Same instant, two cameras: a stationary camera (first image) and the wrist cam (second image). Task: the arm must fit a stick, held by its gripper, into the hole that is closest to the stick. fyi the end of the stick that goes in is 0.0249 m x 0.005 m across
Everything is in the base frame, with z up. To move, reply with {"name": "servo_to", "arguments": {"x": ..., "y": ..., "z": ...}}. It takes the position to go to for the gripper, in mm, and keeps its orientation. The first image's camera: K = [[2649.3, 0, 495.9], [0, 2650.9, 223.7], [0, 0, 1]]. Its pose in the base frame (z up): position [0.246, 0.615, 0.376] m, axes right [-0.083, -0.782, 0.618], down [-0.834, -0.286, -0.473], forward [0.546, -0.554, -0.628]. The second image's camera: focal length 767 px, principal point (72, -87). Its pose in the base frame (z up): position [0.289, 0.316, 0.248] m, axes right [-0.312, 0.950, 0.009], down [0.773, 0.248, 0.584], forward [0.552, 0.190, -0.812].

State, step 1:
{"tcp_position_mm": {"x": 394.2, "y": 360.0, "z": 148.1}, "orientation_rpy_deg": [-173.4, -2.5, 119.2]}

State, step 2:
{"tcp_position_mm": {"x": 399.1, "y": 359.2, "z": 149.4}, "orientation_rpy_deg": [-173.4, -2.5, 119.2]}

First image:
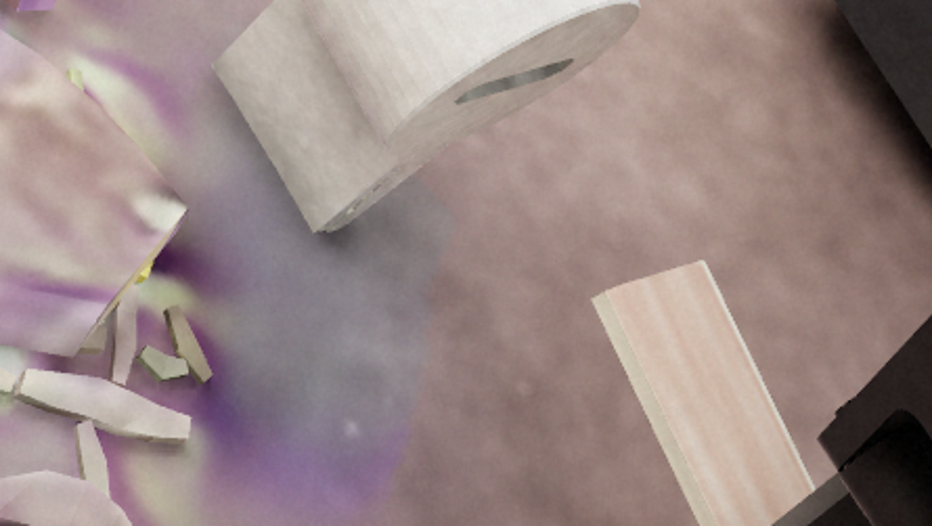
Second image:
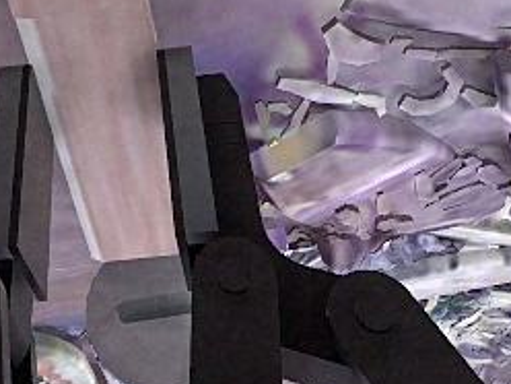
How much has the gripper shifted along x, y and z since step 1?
{"x": 4.9, "y": -0.8, "z": 1.3}
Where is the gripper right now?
{"x": 399.1, "y": 359.2, "z": 149.4}
